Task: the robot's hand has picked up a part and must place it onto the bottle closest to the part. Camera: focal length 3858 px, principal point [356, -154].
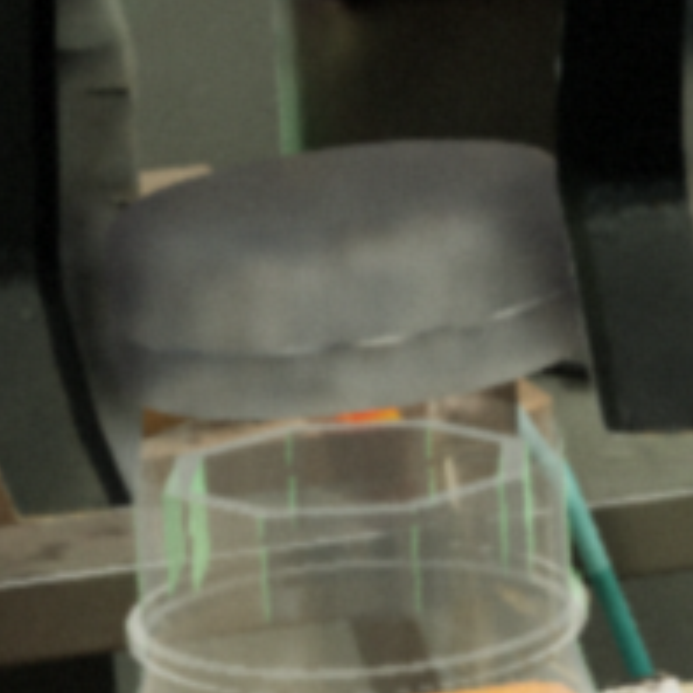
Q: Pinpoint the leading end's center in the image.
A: [358, 355]
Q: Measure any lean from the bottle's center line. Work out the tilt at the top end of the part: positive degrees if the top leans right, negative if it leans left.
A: -4°
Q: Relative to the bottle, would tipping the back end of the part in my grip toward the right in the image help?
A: Yes
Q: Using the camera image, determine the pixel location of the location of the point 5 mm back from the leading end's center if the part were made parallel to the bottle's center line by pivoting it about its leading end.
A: [353, 265]
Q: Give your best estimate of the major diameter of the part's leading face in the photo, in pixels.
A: 483 px
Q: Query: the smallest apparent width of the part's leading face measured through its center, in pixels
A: 111 px
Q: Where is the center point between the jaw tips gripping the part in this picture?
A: [346, 382]
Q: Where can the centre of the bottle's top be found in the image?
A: [347, 465]
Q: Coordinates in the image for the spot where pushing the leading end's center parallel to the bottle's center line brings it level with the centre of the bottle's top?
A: [366, 474]
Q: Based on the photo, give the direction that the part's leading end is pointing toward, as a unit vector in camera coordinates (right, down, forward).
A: [0.13, 0.99, 0.10]
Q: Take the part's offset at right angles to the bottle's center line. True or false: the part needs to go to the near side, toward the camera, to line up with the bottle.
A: False
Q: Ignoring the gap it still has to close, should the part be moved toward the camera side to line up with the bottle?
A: No
